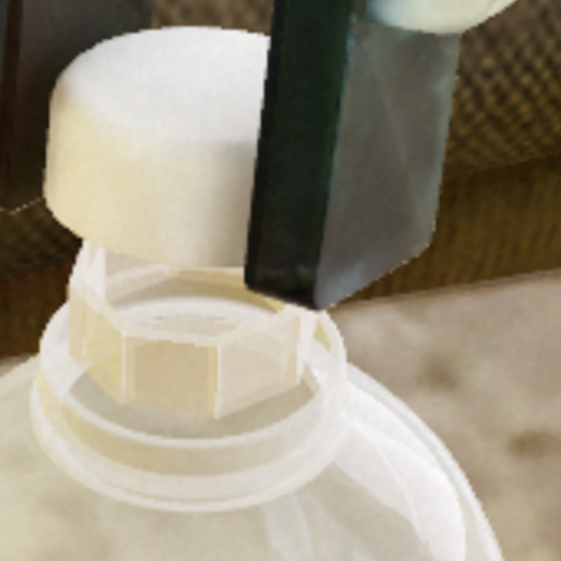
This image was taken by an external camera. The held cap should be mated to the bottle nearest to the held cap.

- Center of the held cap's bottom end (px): (200, 200)
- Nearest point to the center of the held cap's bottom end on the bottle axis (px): (194, 216)
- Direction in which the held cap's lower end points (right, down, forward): [-0.05, 0.90, 0.43]
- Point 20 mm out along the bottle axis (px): (196, 80)
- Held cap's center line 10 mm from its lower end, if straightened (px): (202, 104)
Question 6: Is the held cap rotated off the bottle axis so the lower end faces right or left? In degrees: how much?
Left, 2 degrees
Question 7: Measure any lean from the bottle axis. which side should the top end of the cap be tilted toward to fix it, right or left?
left
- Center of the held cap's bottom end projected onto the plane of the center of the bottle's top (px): (199, 254)
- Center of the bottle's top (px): (193, 270)
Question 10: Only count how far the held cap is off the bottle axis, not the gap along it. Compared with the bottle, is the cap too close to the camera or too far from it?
Too far
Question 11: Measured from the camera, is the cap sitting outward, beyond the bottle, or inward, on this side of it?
Outward
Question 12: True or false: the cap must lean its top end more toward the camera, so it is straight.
True
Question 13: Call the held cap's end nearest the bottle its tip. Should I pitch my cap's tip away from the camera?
Yes.
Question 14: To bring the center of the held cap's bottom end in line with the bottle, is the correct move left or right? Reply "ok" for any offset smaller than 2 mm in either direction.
ok
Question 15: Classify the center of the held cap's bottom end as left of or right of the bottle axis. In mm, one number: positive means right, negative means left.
0.5
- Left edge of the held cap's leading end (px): (44, 191)
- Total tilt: 11 degrees
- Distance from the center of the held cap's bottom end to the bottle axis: 2.4 mm
